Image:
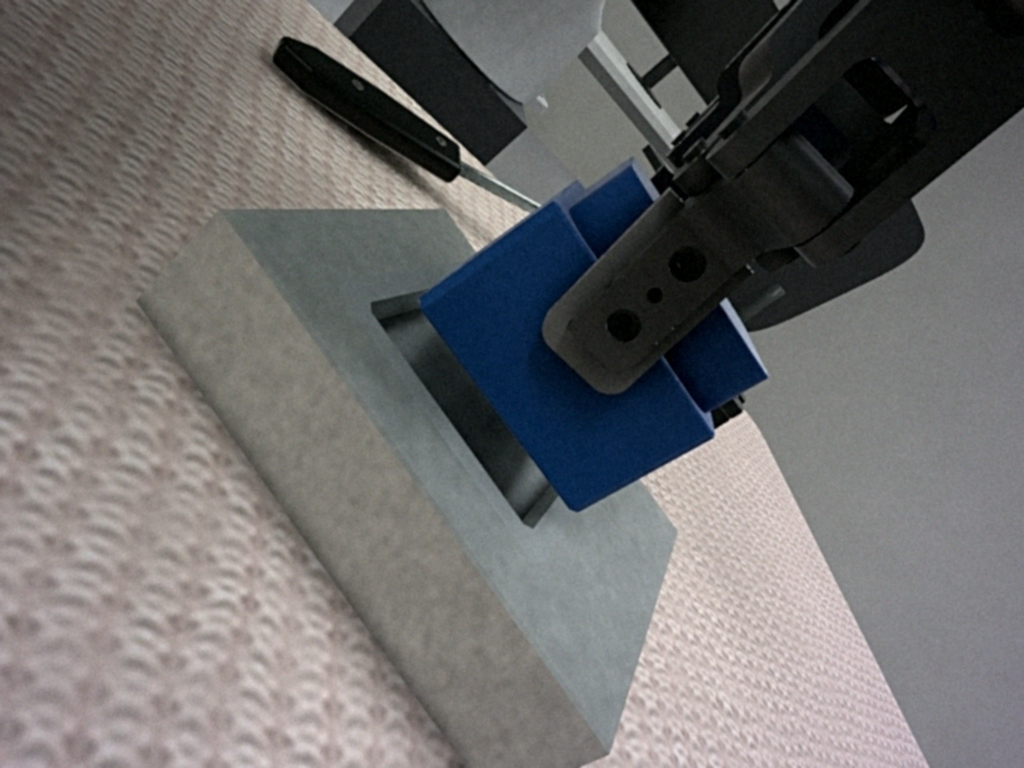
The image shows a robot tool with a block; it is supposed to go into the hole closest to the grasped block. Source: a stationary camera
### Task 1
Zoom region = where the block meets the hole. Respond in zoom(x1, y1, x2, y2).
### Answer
zoom(340, 210, 740, 610)
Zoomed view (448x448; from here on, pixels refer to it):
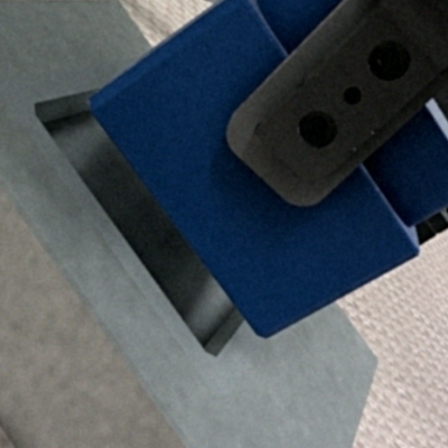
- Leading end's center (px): (198, 181)
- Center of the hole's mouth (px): (174, 198)
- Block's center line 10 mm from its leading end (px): (234, 158)
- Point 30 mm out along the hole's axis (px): (274, 124)
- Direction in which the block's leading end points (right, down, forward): [-0.80, 0.51, 0.32]
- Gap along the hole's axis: 7 mm
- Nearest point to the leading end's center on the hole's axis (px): (197, 181)
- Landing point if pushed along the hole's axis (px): (175, 198)
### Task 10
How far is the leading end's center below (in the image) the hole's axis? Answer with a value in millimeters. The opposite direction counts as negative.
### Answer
0
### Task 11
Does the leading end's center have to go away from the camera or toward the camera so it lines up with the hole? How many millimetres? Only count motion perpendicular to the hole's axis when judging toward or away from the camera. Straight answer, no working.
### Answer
0 mm
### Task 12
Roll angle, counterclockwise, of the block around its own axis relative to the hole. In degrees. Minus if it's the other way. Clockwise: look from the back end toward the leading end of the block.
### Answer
+11
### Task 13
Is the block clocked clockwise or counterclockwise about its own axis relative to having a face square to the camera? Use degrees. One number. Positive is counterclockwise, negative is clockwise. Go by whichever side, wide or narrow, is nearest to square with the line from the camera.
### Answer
+10
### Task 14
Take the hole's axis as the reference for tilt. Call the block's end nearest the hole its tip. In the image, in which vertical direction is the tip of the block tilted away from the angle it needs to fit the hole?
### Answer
Up
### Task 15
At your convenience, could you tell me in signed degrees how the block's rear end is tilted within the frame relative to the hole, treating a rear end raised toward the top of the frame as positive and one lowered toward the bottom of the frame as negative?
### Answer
-3°
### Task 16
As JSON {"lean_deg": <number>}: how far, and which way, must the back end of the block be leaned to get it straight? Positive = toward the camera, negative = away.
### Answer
{"lean_deg": 5}
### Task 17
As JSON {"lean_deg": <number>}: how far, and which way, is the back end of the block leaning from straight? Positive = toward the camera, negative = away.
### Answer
{"lean_deg": -5}
